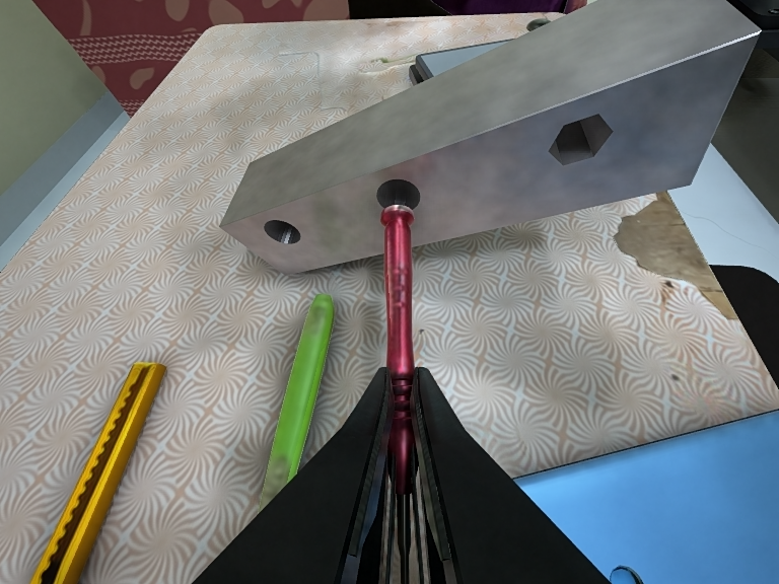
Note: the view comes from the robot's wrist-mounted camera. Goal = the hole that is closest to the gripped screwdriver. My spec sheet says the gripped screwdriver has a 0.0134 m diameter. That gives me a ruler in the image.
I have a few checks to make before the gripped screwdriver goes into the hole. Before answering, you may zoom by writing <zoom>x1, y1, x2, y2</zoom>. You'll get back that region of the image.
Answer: <zoom>320, 110, 490, 280</zoom>
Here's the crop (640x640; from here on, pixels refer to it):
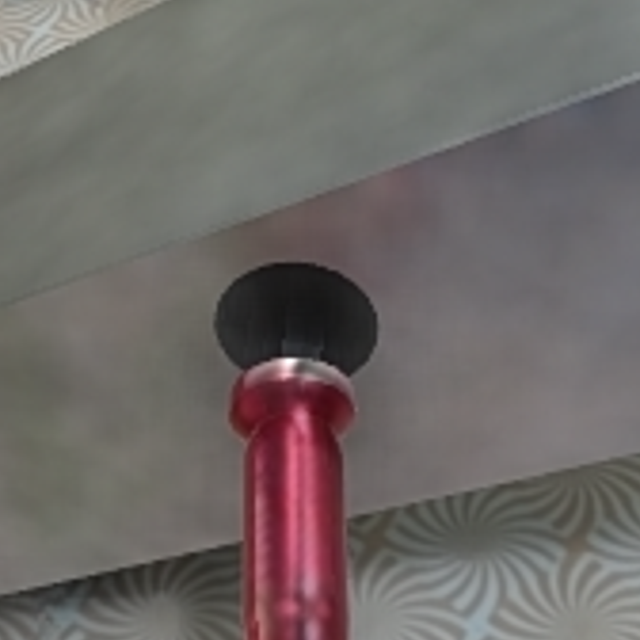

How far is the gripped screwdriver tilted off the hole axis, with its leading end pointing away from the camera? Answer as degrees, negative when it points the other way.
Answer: -6

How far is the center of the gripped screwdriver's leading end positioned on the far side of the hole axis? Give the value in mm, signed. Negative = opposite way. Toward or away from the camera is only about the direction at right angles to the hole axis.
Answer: 2

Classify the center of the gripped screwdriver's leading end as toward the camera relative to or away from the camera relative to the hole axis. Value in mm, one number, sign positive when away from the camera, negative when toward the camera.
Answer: 2

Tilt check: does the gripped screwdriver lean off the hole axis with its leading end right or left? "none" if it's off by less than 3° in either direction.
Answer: left

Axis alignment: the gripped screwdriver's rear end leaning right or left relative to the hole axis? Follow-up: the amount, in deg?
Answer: right, 6°
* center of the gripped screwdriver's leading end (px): x=291, y=391
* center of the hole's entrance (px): x=296, y=329
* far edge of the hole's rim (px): x=290, y=388
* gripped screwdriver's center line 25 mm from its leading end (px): x=295, y=596
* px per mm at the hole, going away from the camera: 7.0
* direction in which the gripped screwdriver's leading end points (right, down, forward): [-0.01, -0.92, 0.40]
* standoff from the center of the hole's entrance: 7 mm
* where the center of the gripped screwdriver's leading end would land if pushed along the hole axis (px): x=296, y=343
